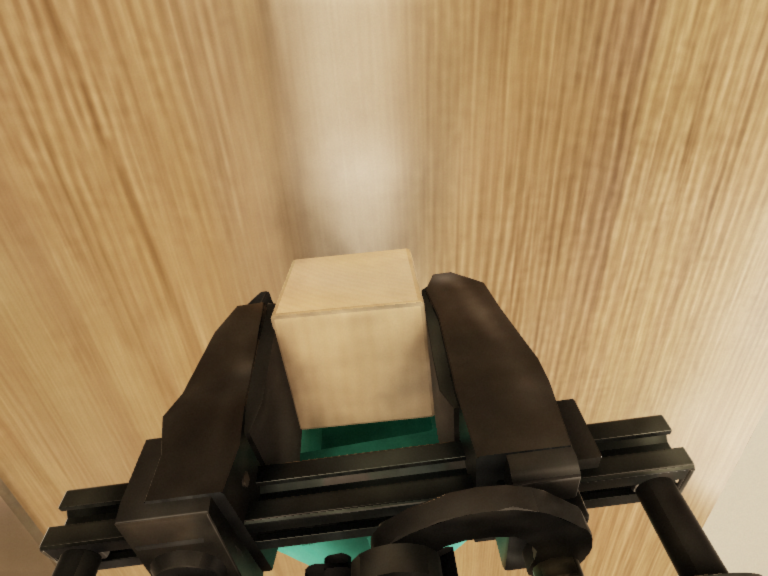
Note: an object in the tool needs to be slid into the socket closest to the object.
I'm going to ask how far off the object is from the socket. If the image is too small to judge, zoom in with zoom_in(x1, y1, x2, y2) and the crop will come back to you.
zoom_in(270, 200, 540, 470)
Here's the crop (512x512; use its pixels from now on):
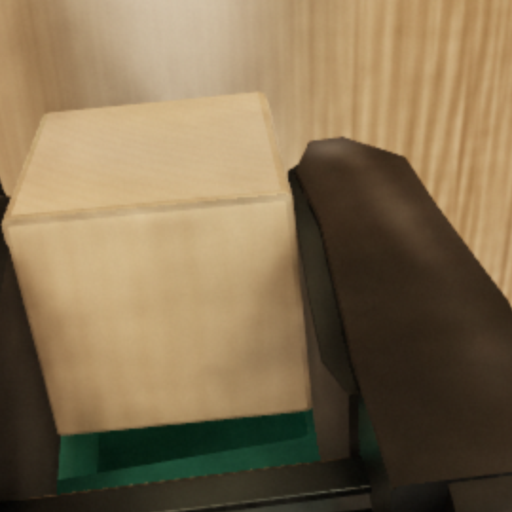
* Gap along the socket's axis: 0.43 cm
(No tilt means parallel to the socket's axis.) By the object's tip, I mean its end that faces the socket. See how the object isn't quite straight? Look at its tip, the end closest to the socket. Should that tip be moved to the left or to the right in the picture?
Right
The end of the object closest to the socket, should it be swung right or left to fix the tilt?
It should be swung right.
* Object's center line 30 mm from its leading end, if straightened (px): x=132, y=159
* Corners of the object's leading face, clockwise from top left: x=83, y=301, x=290, y=279, x=315, y=413, x=52, y=439
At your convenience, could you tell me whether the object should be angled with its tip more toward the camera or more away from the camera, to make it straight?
Away
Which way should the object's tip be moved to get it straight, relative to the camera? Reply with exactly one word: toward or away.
away
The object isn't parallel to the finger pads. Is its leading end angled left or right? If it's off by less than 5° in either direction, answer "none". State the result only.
none
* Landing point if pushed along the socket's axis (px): x=191, y=374
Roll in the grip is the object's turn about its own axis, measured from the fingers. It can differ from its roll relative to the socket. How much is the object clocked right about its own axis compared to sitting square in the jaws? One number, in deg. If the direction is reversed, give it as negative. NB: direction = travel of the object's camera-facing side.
-1
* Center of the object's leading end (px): x=185, y=350
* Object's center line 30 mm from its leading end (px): x=153, y=143
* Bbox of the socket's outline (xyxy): [50, 279, 309, 481]
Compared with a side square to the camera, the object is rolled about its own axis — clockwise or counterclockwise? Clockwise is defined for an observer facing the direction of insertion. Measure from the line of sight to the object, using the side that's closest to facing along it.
Clockwise
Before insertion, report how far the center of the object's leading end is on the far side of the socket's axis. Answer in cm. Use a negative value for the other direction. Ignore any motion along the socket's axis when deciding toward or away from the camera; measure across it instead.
-0.17
